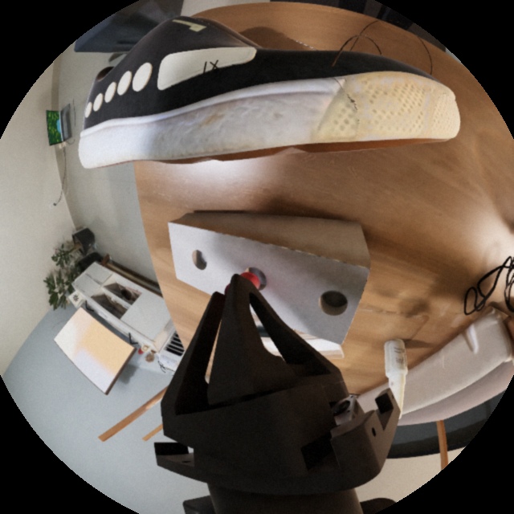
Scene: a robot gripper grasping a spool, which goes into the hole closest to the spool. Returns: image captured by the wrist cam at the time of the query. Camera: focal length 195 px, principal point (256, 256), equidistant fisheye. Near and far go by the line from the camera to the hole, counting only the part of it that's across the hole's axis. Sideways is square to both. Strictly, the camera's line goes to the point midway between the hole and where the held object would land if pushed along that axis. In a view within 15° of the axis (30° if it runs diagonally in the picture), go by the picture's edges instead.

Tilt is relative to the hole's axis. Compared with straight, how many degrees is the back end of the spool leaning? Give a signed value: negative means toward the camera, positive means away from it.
-18°
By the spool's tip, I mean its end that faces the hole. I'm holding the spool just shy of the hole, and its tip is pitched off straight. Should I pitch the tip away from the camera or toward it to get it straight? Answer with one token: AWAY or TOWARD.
TOWARD
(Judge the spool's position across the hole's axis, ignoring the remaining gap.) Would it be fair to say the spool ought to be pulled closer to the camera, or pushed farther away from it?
pulled
